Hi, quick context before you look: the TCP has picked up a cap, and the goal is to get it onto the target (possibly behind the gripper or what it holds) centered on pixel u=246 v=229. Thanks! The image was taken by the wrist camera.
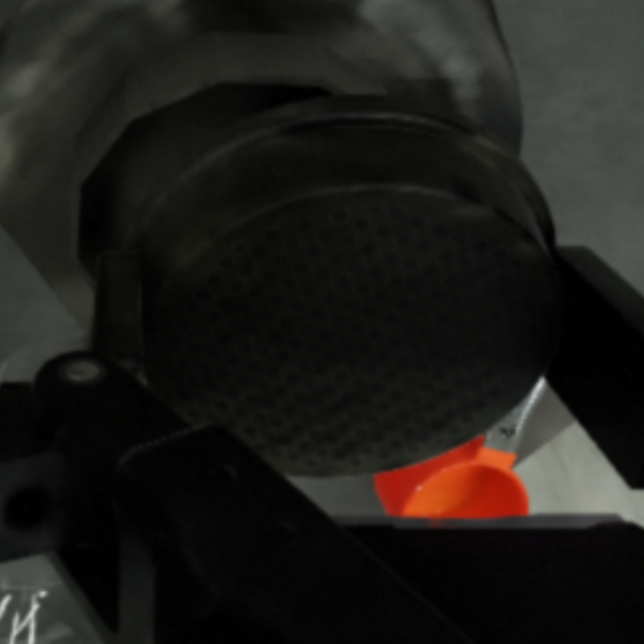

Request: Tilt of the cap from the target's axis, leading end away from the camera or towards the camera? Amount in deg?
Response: Towards, 1°
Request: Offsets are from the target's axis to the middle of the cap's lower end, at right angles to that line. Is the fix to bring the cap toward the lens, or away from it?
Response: Toward the lens, 10.1 mm.
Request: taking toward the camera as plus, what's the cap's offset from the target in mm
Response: -10.1 mm
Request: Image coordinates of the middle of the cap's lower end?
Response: (330, 274)
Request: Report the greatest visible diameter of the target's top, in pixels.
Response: 361 px
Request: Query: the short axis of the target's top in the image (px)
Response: 280 px
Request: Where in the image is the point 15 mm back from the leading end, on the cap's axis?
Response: (346, 337)
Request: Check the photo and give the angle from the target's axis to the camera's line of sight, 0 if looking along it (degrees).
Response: 39°
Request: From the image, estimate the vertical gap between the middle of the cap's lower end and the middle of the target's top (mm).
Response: 4.6 mm
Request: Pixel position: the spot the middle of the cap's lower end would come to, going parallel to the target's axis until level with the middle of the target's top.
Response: (325, 257)
